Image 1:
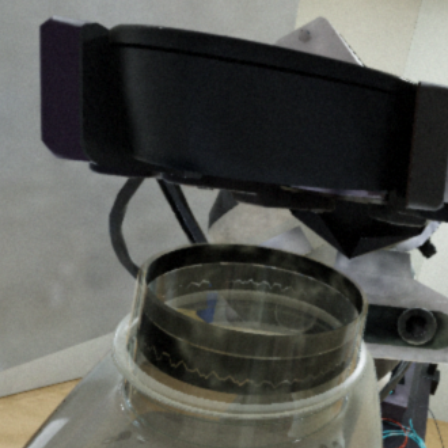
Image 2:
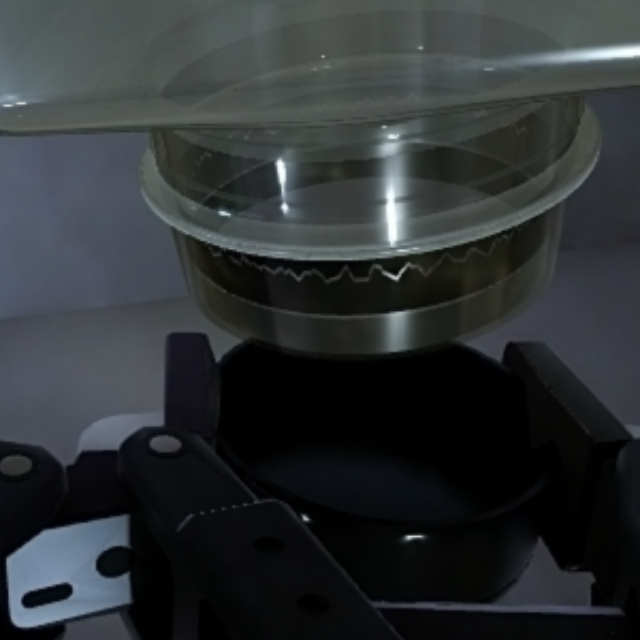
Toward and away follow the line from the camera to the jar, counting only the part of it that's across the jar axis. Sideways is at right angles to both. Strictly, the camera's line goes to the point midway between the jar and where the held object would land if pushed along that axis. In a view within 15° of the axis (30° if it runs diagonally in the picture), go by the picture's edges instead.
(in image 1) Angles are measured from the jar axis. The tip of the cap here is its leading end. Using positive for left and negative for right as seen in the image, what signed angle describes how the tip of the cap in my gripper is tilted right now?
-9°
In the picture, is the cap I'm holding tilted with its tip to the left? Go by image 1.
No
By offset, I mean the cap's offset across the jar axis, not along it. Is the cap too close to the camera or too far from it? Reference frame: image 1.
Too close
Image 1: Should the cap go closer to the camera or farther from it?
Farther
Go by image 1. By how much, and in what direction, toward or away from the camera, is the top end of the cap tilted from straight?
6° away from the camera
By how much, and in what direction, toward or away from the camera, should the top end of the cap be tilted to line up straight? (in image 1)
6° toward the camera
